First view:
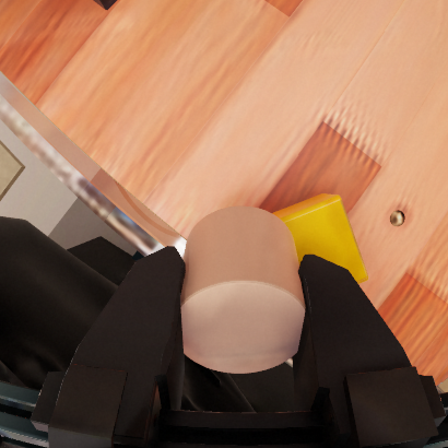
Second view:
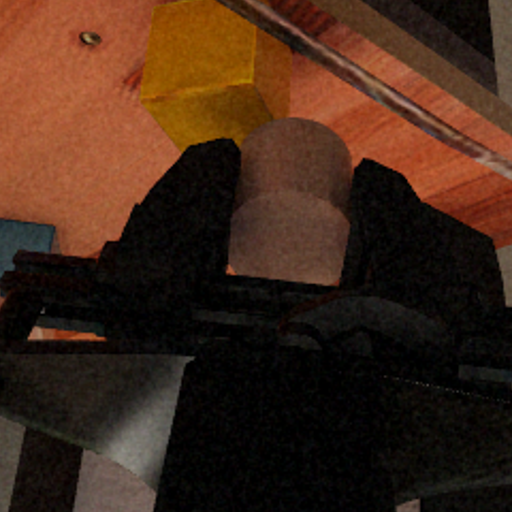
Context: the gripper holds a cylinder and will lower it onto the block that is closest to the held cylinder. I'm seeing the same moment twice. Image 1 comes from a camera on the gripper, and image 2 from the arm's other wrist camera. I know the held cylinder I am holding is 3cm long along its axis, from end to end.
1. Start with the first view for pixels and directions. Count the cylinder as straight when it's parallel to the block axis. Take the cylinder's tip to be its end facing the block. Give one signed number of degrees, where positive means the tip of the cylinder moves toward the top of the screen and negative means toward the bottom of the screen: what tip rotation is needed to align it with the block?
-27

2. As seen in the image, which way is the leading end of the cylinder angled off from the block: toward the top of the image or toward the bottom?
top

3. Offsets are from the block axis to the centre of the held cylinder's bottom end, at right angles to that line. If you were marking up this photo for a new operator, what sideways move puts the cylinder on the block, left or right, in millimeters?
Right, 19.8 mm

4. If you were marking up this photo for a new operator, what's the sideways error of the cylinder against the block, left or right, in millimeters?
Left, 19.8 mm

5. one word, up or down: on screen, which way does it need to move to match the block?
down
